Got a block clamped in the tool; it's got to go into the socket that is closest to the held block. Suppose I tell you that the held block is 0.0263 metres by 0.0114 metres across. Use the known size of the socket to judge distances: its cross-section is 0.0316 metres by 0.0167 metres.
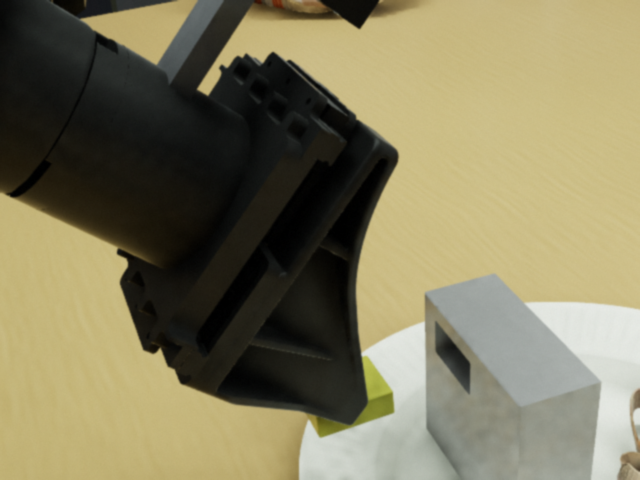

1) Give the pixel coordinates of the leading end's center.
(381, 383)
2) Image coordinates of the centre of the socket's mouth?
(452, 357)
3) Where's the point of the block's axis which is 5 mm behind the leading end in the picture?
(369, 387)
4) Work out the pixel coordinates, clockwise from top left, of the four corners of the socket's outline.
(435, 319), (470, 363), (469, 396), (435, 351)
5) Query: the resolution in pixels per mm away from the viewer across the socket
0.9
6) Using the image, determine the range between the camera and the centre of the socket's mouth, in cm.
39.4 cm
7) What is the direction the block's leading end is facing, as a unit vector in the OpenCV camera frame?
[0.93, -0.26, 0.25]
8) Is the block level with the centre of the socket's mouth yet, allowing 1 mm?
No
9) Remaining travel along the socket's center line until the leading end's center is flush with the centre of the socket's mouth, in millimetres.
32 mm
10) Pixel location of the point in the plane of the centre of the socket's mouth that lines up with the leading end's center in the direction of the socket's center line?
(453, 362)
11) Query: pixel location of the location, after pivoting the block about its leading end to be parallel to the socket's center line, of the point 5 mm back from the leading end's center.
(369, 386)
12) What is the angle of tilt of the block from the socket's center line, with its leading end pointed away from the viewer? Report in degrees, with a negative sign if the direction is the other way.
-1
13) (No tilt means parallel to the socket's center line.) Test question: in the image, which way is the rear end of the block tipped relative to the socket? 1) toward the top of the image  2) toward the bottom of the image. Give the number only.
2
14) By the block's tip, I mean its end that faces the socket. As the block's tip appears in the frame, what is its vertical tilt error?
Tip tilted up
